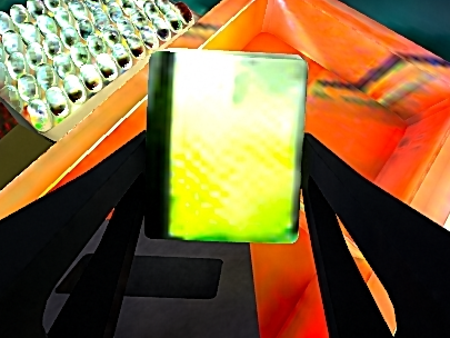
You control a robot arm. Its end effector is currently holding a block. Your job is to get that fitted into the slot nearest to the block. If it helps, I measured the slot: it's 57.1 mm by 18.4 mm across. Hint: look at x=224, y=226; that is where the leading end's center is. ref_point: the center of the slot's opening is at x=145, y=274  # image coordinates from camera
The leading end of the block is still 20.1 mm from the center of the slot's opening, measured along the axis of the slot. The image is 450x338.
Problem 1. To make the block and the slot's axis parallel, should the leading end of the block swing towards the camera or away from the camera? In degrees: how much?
towards, 1°
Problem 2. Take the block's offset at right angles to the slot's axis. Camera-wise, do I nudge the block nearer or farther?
farther
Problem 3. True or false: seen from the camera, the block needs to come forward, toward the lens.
False
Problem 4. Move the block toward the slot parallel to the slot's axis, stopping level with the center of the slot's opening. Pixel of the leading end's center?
x=221, y=279
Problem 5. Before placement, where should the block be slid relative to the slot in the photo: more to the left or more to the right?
It should be slid more to the left.
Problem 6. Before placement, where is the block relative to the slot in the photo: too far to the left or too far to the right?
It's too far to the right.
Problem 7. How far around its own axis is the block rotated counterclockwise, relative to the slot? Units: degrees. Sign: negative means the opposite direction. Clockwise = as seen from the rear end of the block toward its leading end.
0
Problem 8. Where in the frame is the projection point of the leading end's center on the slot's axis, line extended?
x=148, y=221
